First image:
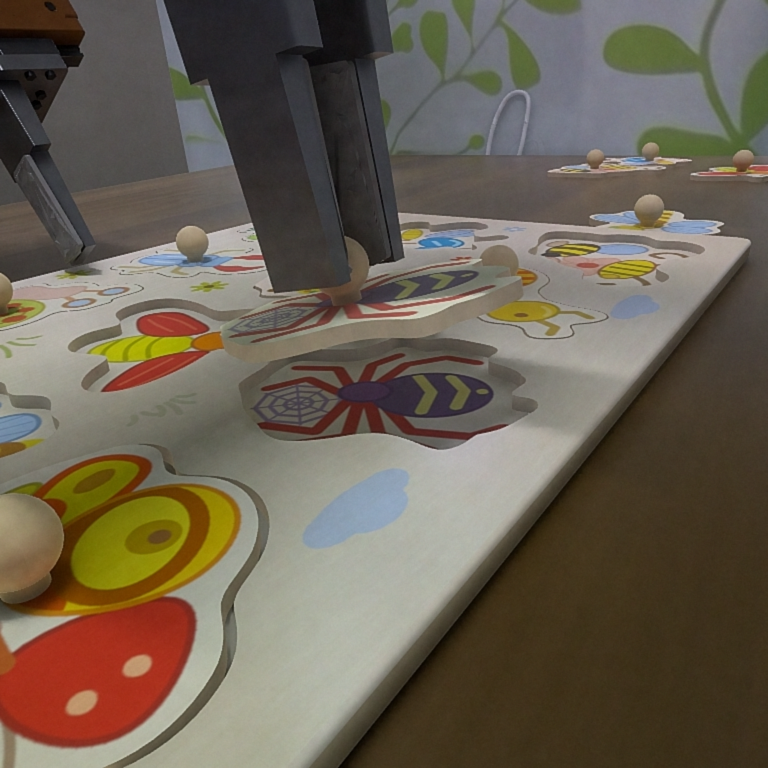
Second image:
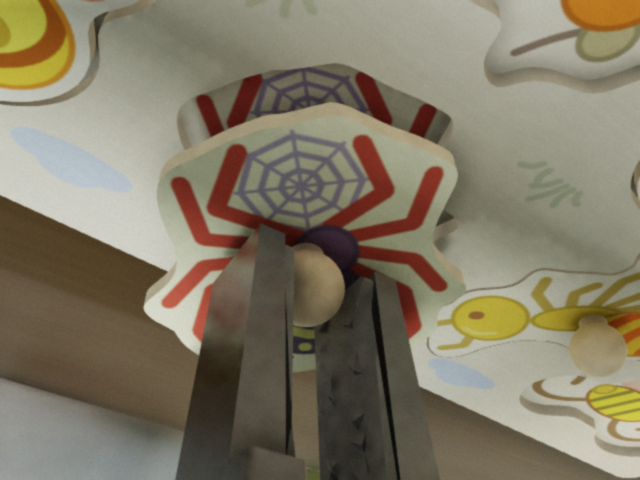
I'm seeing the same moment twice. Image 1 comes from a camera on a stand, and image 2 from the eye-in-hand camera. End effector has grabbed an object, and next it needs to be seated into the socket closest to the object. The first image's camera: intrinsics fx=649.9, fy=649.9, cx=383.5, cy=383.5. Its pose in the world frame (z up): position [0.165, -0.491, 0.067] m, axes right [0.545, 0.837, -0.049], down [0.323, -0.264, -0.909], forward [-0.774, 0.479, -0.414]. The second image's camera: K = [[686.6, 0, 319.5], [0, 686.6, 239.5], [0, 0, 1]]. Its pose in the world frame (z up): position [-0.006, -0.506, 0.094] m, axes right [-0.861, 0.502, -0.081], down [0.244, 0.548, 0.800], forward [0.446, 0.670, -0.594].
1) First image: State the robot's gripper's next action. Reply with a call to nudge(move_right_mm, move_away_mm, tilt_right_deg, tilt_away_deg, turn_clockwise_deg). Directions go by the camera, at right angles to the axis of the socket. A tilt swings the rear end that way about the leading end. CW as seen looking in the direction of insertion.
nudge(2.4, -0.5, 9, -6, 0)
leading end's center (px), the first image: (369, 313)
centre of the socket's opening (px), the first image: (385, 384)
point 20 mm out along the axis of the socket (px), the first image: (380, 297)
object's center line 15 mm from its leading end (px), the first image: (353, 242)
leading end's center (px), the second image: (302, 258)
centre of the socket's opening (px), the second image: (307, 197)
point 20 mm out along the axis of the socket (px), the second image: (297, 282)
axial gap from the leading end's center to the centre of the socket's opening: 17 mm
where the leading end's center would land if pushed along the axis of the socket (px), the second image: (310, 189)
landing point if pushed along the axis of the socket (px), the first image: (374, 384)
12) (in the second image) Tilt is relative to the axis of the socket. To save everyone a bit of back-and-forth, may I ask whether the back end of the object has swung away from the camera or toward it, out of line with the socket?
Toward
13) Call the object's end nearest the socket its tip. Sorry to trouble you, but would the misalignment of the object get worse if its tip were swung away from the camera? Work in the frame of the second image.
Yes
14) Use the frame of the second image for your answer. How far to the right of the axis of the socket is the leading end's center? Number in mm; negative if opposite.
0
